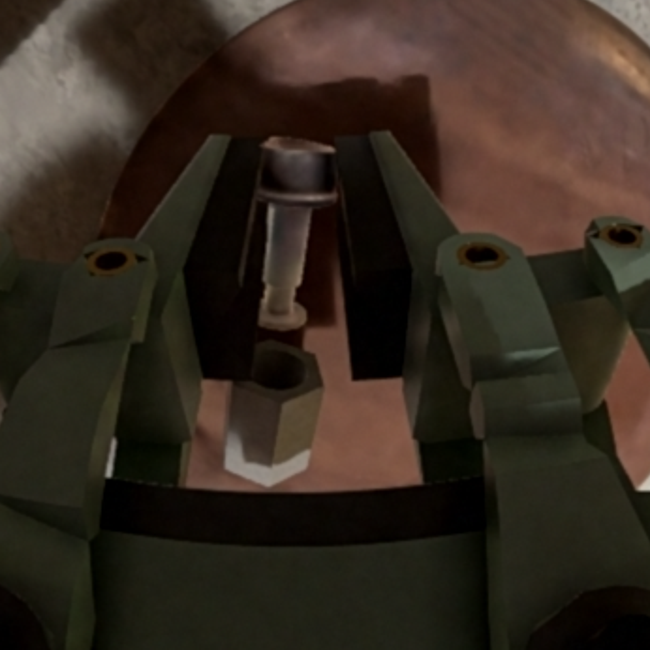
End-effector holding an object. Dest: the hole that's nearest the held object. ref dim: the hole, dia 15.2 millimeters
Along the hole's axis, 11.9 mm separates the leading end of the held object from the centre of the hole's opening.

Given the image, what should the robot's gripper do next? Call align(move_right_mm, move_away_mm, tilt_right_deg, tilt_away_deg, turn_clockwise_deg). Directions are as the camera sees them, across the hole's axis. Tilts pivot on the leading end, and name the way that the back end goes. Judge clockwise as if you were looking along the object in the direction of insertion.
align(1.5, -5.0, 1, -6, 0)
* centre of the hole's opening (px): [276, 369]
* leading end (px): [276, 318]
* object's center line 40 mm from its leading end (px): [296, 154]
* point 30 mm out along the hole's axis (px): [291, 264]
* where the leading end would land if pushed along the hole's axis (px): [271, 355]
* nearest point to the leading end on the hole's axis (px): [281, 331]
